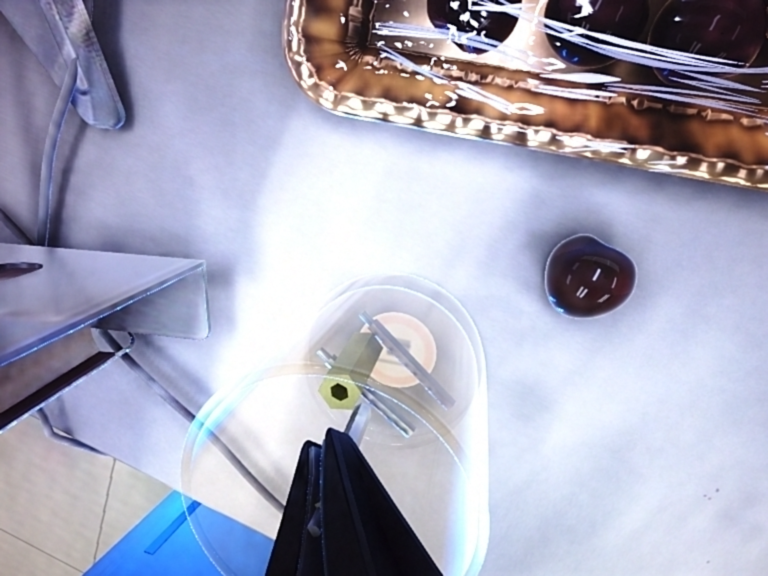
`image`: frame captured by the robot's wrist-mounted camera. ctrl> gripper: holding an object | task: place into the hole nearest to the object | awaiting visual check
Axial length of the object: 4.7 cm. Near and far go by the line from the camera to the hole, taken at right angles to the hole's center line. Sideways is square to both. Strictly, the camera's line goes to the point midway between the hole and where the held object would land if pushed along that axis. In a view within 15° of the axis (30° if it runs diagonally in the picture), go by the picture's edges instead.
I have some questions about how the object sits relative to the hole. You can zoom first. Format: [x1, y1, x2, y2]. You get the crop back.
[300, 360, 420, 480]
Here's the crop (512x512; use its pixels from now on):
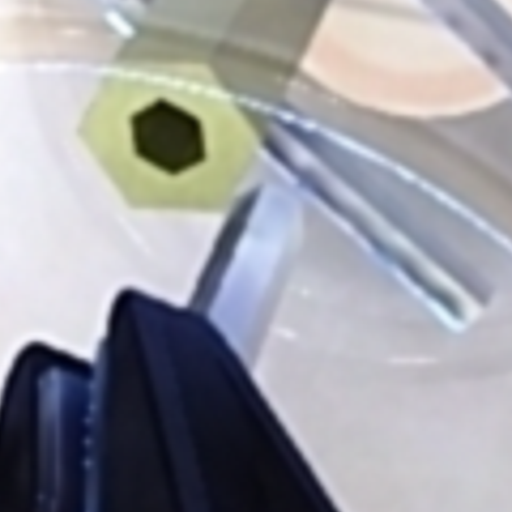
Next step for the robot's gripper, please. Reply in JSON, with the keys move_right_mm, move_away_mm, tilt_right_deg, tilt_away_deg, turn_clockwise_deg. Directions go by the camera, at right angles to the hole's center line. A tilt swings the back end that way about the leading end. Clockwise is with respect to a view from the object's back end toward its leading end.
{"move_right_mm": -9.4, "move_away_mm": 5.4, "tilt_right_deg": -1, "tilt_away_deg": -1, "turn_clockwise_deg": 0}
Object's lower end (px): [269, 216]
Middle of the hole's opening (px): [167, 137]
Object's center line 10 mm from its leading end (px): [235, 298]
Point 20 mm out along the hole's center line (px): [84, 282]
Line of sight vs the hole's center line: 34°
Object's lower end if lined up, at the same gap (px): [125, 211]
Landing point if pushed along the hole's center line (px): [304, 140]
